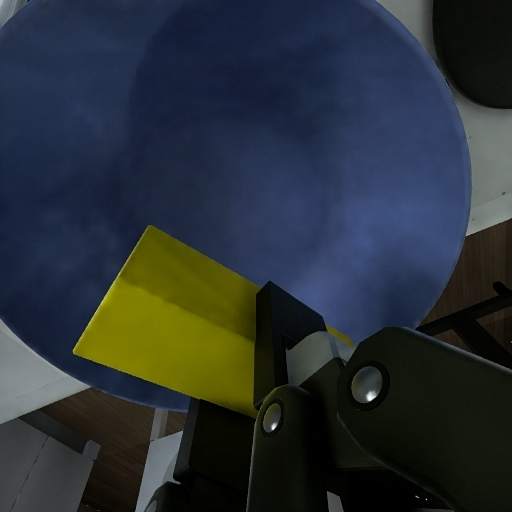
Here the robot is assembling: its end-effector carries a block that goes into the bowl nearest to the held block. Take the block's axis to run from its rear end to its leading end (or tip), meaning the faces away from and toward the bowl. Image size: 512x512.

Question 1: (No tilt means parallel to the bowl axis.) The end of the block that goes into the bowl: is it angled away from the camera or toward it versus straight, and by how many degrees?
Away from the camera, 2°
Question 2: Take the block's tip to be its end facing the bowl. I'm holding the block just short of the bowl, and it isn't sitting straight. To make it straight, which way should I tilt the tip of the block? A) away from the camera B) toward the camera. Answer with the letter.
B
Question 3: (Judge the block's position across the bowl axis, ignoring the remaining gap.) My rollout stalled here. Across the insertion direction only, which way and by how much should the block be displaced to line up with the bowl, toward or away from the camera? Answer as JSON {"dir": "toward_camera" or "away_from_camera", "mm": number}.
{"dir": "toward_camera", "mm": 7.8}
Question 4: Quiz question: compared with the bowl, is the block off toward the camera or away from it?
Away from it
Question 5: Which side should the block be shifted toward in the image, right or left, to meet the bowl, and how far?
Left, 4.0 mm
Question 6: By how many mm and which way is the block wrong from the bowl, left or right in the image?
4.0 mm right
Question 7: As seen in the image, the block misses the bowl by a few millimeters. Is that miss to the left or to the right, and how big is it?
To the right, 4.0 mm
